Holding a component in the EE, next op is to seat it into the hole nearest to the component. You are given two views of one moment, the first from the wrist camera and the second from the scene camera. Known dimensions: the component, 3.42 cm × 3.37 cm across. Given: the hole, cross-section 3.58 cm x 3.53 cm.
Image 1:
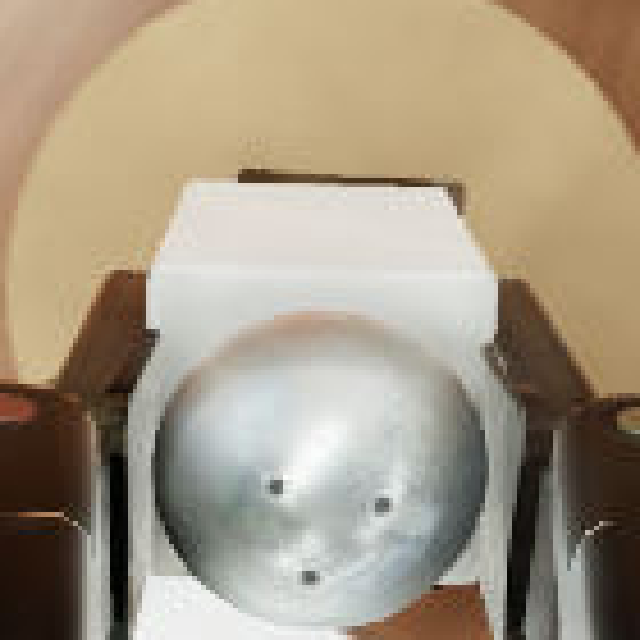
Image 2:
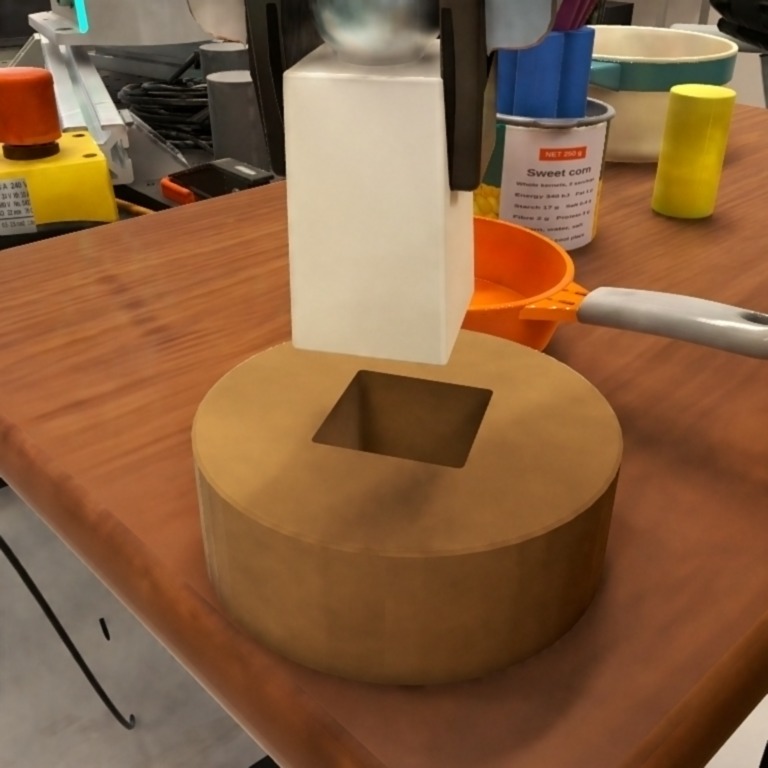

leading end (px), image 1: (312, 313)
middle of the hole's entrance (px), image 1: (339, 292)
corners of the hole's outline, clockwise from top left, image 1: (229, 166), (465, 181), (449, 413), (211, 400)
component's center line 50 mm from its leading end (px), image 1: (317, 413)
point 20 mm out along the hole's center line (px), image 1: (347, 306)
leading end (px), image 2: (387, 319)
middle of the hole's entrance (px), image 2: (406, 414)
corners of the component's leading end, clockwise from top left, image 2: (338, 277), (475, 291), (446, 368), (291, 350)
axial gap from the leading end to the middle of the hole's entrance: 25 mm
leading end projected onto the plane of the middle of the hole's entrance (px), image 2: (386, 412)
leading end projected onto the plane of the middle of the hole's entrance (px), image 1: (307, 295)
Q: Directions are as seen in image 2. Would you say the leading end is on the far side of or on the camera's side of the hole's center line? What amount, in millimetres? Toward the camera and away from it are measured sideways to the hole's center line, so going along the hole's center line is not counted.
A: far side, 1 mm
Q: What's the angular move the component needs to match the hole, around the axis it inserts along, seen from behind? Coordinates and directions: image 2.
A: 2 degrees clockwise
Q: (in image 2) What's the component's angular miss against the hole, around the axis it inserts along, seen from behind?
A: 2 degrees counterclockwise
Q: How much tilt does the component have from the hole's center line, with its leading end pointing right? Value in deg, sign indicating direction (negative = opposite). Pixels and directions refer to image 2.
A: 2
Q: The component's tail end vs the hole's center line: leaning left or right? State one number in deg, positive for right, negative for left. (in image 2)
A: -2
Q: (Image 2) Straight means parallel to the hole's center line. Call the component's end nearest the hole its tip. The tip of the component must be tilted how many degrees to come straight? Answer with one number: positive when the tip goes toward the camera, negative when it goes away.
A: +4°
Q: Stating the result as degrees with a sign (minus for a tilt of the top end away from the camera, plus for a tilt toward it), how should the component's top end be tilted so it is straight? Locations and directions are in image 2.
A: -4°
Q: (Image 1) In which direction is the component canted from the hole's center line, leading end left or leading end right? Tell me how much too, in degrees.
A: right, 1 deg
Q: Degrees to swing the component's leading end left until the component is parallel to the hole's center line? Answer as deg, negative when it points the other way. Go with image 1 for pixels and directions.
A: 1
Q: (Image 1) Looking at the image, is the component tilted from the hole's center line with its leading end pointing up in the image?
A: yes
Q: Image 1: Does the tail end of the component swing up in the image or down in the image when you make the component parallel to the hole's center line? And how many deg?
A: up, 5 deg
